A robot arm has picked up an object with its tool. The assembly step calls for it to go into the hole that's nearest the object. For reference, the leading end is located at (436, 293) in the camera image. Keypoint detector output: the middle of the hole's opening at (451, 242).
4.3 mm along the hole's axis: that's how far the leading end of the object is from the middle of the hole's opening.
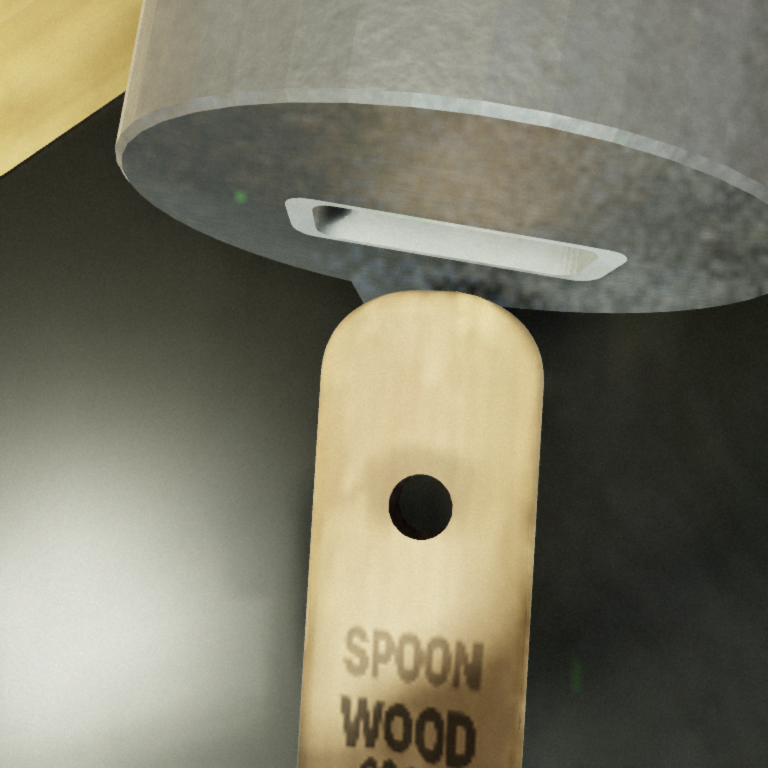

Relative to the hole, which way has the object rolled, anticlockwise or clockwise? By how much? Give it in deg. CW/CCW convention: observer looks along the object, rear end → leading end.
12° anticlockwise
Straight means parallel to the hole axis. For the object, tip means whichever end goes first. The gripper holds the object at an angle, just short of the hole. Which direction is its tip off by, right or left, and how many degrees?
Left, 6 degrees
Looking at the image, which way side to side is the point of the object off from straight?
Left
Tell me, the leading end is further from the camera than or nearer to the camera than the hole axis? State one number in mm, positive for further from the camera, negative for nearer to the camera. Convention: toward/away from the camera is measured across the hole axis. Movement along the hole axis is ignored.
4
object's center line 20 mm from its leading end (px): (424, 494)
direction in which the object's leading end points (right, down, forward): [0.06, -1.00, 0.05]
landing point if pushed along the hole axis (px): (443, 251)
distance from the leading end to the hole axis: 4 mm
